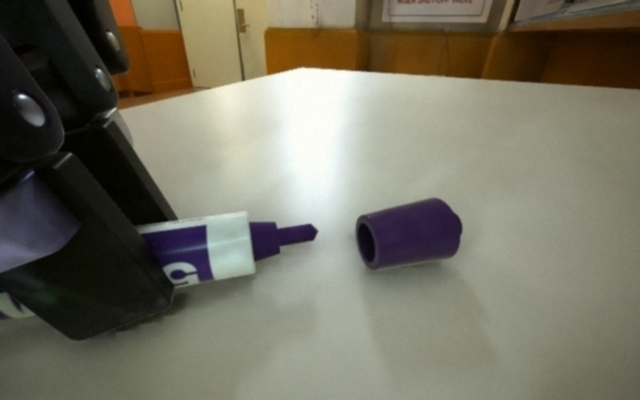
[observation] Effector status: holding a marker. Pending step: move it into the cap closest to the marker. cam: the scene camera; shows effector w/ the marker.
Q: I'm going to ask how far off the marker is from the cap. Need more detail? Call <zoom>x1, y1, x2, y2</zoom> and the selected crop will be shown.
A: <zoom>210, 80, 450, 320</zoom>
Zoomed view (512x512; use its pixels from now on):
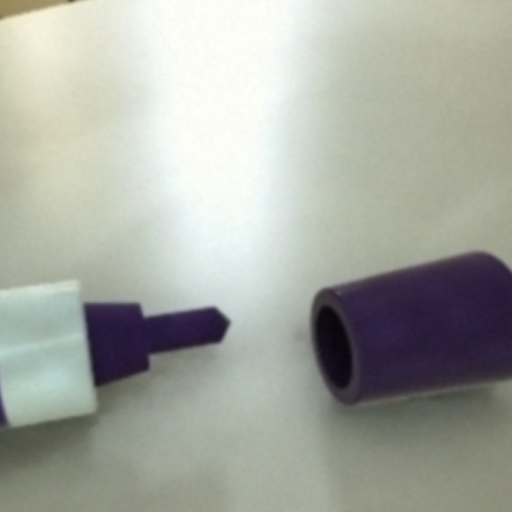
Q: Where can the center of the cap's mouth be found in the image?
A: [332, 347]
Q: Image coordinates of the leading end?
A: [231, 322]
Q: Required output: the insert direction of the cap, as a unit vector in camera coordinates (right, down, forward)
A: [0.96, -0.15, 0.25]
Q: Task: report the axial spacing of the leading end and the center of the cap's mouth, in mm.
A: 12.0 mm
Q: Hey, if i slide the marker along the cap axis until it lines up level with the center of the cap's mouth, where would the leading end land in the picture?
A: [313, 307]
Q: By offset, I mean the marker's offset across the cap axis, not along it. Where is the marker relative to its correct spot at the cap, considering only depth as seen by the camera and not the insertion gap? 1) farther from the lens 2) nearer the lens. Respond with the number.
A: 1
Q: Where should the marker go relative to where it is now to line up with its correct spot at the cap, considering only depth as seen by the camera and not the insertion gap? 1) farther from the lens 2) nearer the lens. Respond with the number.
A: 2
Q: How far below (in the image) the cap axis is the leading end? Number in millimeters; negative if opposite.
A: -5.8
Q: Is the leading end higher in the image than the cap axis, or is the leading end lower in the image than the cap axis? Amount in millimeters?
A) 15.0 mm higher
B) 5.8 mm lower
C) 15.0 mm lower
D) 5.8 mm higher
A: D
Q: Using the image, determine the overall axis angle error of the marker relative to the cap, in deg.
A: 1 deg
